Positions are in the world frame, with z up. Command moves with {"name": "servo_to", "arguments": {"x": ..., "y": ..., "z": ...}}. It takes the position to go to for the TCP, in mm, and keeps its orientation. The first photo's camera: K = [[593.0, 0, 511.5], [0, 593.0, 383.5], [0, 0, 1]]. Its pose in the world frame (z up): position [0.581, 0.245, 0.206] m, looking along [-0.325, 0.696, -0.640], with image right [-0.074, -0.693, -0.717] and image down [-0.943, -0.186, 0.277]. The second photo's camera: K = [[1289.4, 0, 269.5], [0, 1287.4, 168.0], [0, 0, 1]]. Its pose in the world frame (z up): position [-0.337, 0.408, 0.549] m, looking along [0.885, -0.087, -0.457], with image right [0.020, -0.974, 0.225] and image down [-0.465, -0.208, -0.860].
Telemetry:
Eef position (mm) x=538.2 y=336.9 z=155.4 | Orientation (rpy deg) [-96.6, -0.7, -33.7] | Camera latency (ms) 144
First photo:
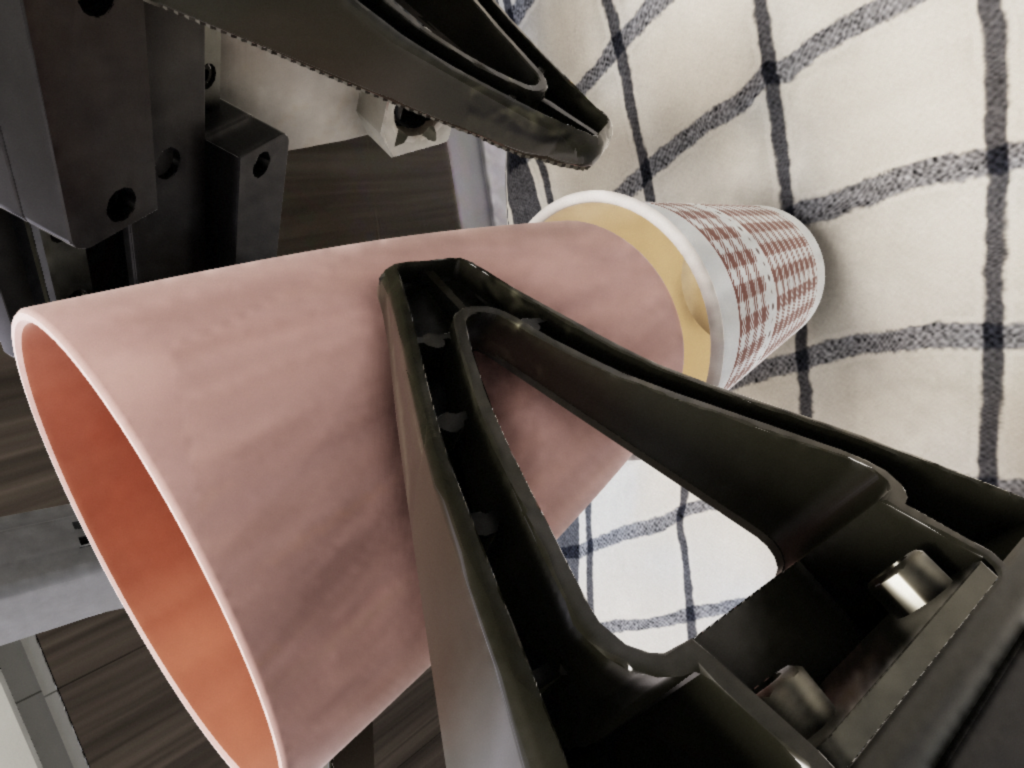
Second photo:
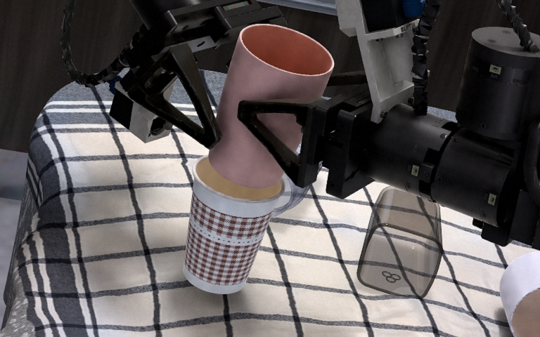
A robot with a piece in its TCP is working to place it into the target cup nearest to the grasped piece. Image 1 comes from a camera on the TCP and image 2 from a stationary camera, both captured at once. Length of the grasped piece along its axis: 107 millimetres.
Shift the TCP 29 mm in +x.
{"name": "servo_to", "arguments": {"x": 567.2, "y": 336.9, "z": 155.4}}
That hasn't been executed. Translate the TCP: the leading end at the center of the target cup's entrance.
{"name": "servo_to", "arguments": {"x": 536.7, "y": 339.2, "z": 147.9}}
